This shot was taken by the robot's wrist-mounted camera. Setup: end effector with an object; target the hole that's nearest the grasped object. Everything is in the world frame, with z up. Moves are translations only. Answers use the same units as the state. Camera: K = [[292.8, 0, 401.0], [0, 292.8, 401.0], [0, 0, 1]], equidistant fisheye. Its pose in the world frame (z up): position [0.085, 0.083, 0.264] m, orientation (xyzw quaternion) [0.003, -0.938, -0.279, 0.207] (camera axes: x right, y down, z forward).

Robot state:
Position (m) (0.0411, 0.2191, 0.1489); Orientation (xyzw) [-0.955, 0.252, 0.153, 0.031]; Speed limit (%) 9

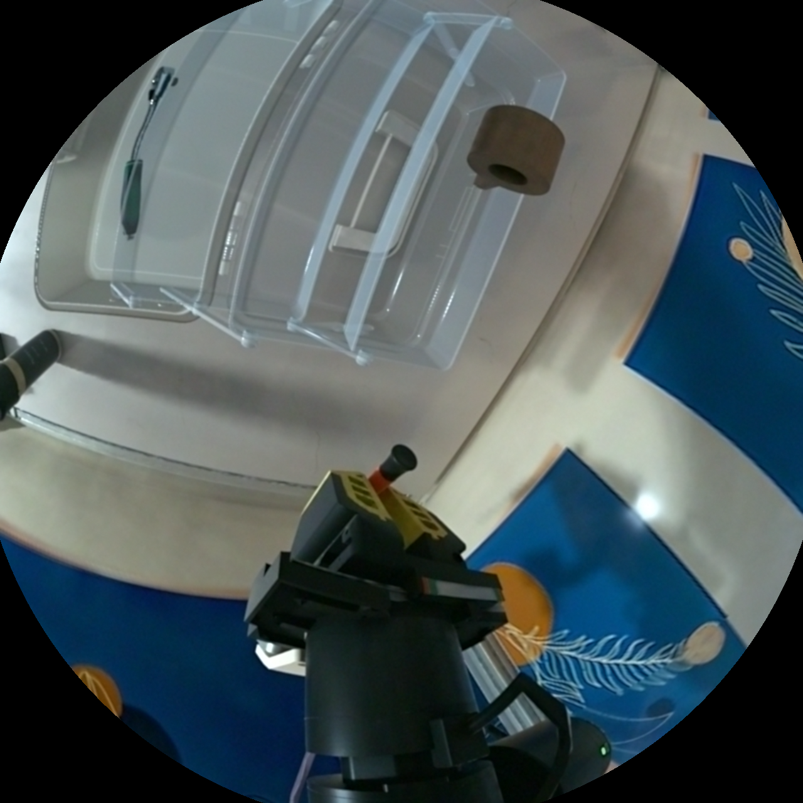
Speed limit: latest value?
9%
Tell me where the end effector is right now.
(0.0411, 0.2191, 0.1489)
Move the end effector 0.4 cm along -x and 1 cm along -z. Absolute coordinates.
(0.0371, 0.2191, 0.1389)
